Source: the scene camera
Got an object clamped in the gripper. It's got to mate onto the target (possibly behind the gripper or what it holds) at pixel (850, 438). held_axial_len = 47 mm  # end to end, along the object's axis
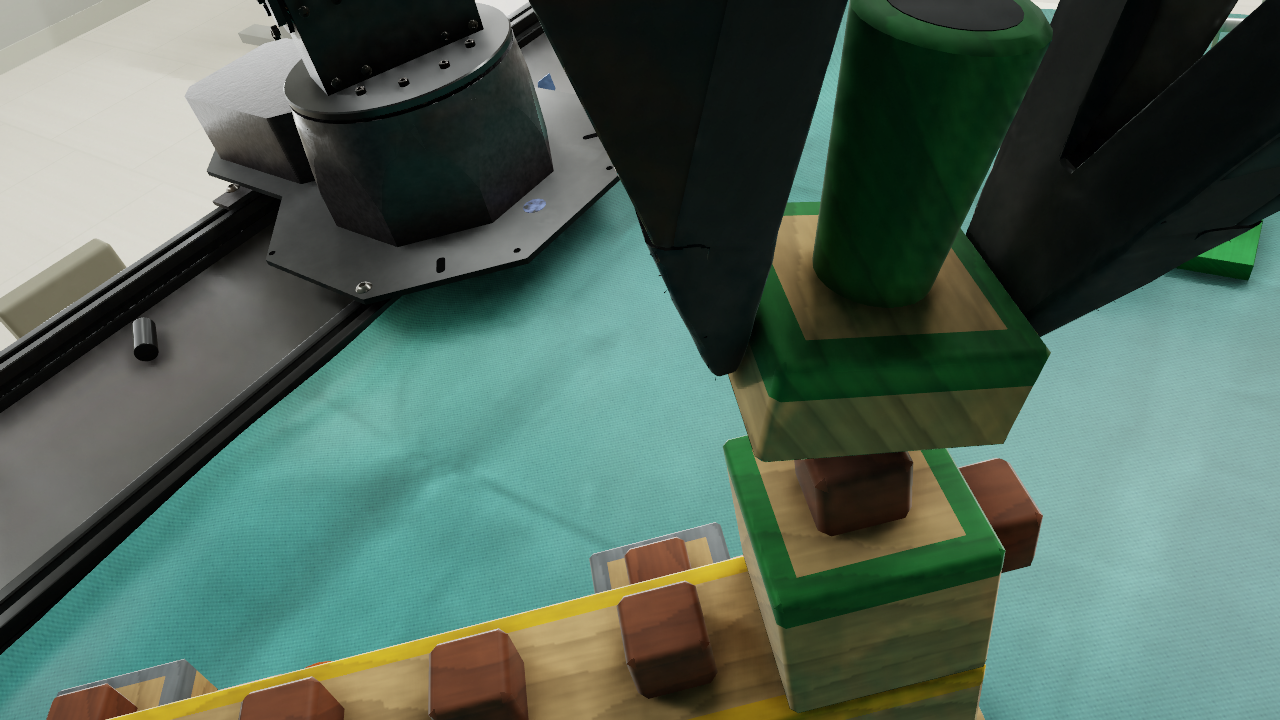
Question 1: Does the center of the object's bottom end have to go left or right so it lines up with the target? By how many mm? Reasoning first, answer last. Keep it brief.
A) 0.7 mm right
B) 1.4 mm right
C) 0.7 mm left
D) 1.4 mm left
Lower end at (842, 367), target at (850, 438)
Gap along the axis ≈ 10.2 mm
Pushed straight on, it lands at (844, 419)
Its miss has a component of 5.1 px left
Scale that way ≈ 7.52 px/mm
Offset = 5.1 / 7.52 = 0.7 mm
So: A

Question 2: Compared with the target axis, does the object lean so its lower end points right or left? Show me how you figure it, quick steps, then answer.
Lower end at (842, 367)
30 mm back along its center line: (904, 163)
If it were straight, that would be at (834, 169)
The difference has a component of 71.1 px right
At about 9.66 px/mm, that's 71.1 / 9.66 = 7.4 mm
Its top leans asin(7.4 / 30) = 14° that way, so its lower end points left
So: left

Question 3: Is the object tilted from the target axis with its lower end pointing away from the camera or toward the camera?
toward

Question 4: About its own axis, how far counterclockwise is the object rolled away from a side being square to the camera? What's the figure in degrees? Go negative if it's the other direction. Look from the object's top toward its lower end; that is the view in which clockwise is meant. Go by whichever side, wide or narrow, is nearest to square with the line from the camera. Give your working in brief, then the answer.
Across its lower end, its midline runs from (724, 374) to (954, 360)
Square to the camera, that would run from (726, 333) to (964, 402)
So it's rolled about 29° counterclockwise
So: 29

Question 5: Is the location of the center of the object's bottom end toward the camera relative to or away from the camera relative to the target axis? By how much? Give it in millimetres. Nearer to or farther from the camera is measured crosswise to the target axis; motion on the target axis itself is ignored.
away, 3.5 mm

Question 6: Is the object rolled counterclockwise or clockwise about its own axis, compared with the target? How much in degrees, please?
clockwise, 1°

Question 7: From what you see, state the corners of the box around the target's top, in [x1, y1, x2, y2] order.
[790, 394, 914, 486]

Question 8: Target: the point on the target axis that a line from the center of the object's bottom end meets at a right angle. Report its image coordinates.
(848, 386)

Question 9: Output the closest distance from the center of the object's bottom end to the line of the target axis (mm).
3.6 mm
